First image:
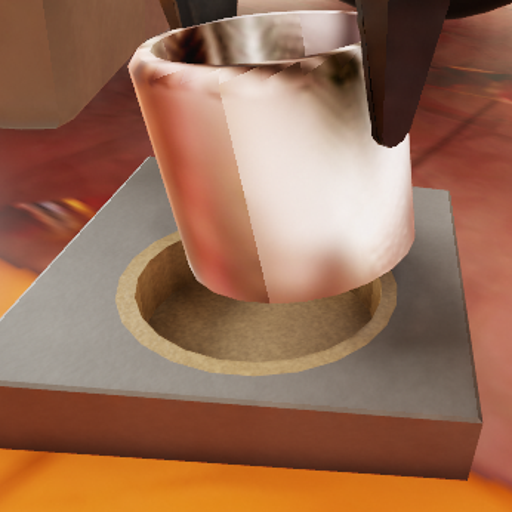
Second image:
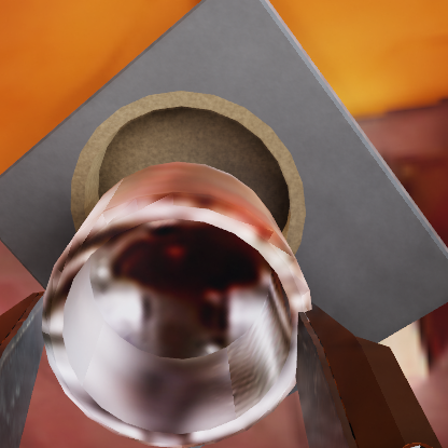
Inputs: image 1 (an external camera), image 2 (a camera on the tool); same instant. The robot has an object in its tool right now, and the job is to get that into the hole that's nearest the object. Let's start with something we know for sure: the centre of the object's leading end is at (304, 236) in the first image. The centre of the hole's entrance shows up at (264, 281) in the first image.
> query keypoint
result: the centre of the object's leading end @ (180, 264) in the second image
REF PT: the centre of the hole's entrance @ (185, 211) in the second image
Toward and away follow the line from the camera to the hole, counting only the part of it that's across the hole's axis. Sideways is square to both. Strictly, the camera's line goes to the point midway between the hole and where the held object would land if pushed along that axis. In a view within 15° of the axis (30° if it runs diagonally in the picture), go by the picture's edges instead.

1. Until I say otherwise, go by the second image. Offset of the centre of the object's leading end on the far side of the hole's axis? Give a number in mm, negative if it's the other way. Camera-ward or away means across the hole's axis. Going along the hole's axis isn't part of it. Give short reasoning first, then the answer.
The second image: leading end at (180, 264), hole at (185, 211)
The first image: leading end at (304, 236), hole at (264, 281)
Let g be the gap along the axis, d the offset away from the second image's camera, and s the offset to the right in the second image
s ≈ 4.2 mm
In the second image it looks 12.9 mm out along the axis: 0.34 g + 0.94 d - 0.03 s = 12.9
In the first image it looks 10.4 mm out along the axis: 0.82 g + 0.18 d + 0.55 s = 10.4
Solving: g = 7.4 mm, d = 11.2 mm
=> 11.2
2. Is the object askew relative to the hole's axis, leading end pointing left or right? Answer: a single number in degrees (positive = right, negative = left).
-5
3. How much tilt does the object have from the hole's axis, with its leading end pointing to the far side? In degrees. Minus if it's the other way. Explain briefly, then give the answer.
Leading end at (180, 264)
30 mm back along its center line: (179, 303)
If it were straight, that would be at (159, 318)
The difference has a component of 20.0 px to the near side
At about 4.11 px/mm, that's 20.0 / 4.11 = 4.9 mm
Its tail end leans asin(4.9 / 30) = 9° that way, so its leading end points to the far side
=> 9
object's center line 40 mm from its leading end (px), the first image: (273, 65)
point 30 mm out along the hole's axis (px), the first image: (263, 160)
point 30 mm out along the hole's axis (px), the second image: (165, 254)
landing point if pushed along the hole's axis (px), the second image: (184, 253)
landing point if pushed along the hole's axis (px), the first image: (303, 263)
